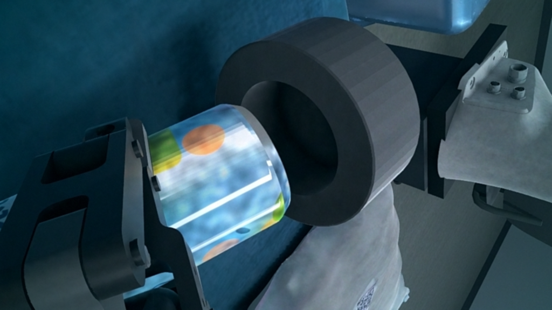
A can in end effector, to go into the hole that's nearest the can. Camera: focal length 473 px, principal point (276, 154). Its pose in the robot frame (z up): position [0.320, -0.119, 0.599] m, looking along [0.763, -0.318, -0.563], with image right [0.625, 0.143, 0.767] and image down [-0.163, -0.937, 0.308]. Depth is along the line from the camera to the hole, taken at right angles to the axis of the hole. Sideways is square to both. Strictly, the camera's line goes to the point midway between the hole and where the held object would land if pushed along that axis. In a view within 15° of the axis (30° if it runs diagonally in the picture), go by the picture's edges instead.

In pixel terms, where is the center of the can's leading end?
(261, 157)

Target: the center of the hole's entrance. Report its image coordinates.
(285, 140)

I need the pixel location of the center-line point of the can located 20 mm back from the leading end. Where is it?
(219, 177)

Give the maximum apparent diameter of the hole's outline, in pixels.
126

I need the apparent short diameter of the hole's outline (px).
83

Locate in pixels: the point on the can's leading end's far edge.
(250, 167)

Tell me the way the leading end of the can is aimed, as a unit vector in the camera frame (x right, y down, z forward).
[0.85, -0.43, 0.30]

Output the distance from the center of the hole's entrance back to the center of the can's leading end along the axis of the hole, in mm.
23

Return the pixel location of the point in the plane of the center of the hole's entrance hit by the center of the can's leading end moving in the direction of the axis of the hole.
(295, 134)

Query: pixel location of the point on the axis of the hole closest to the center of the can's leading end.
(251, 162)

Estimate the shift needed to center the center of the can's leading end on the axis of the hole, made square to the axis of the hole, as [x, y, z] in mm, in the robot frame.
[1.5, -4.9, -6.1]

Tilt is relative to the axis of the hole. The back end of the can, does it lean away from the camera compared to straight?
Yes

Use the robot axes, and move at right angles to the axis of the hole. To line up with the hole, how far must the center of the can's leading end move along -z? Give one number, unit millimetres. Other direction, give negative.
+6

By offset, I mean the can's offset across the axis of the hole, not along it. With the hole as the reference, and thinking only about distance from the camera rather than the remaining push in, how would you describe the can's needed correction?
Further from the camera

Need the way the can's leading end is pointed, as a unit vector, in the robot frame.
[0.83, 0.42, 0.35]

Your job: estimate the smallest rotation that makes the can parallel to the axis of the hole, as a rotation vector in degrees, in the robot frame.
[-6, 20, -9]

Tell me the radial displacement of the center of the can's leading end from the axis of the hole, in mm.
8
